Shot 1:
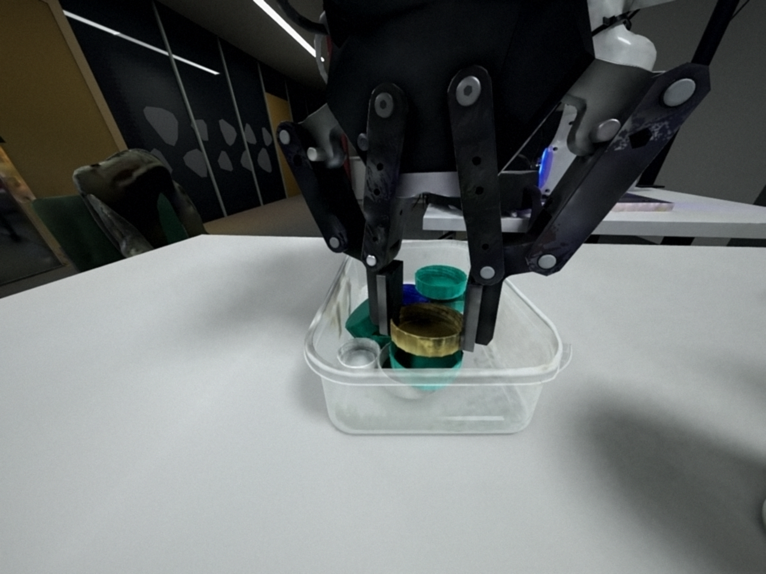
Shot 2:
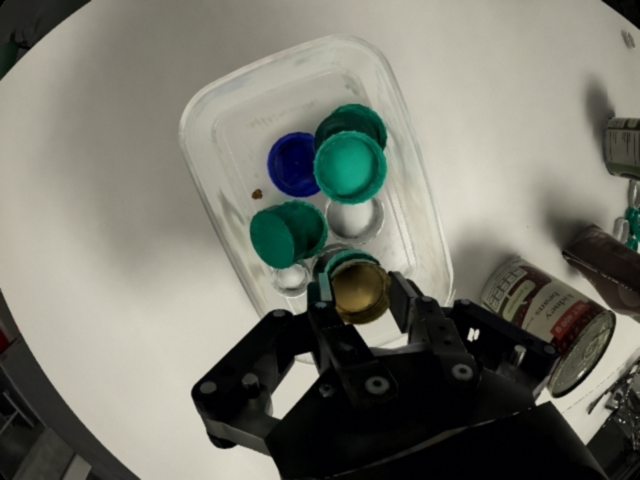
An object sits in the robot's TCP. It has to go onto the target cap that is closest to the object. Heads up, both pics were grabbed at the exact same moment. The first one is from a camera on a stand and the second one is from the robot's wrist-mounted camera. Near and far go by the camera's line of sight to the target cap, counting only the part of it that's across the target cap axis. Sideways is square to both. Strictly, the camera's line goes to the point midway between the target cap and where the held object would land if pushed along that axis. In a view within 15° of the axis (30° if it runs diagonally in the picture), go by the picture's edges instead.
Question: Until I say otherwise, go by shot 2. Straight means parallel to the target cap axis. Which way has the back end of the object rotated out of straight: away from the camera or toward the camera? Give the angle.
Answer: Toward the camera, 7°

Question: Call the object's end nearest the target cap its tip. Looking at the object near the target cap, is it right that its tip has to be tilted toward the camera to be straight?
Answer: Yes

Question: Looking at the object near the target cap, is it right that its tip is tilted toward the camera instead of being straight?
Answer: No
